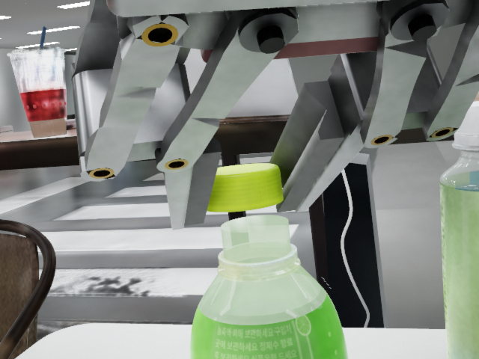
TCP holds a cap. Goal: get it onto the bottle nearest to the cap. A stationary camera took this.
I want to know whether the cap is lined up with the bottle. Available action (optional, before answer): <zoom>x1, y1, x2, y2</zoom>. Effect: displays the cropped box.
<zoom>170, 110, 320, 260</zoom>
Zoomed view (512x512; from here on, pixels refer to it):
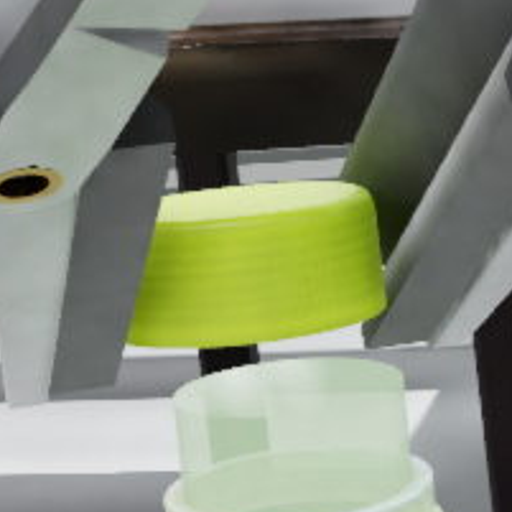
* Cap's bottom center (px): [246, 317]
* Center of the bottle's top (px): [287, 386]
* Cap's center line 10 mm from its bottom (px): [236, 226]
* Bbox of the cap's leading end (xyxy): [106, 290, 387, 348]
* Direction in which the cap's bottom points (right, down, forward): [0.11, 0.99, 0.13]
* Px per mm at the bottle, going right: 9.0
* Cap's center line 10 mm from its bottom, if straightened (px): [236, 227]
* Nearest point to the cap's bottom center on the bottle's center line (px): [279, 308]
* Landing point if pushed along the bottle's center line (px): [255, 396]
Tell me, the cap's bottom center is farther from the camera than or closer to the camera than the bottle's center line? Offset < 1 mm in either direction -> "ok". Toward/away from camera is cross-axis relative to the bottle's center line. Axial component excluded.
Closer
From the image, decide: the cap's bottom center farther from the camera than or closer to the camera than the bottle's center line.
Closer
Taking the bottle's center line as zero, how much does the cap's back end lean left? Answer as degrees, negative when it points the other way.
0.0
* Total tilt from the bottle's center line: 1.6°
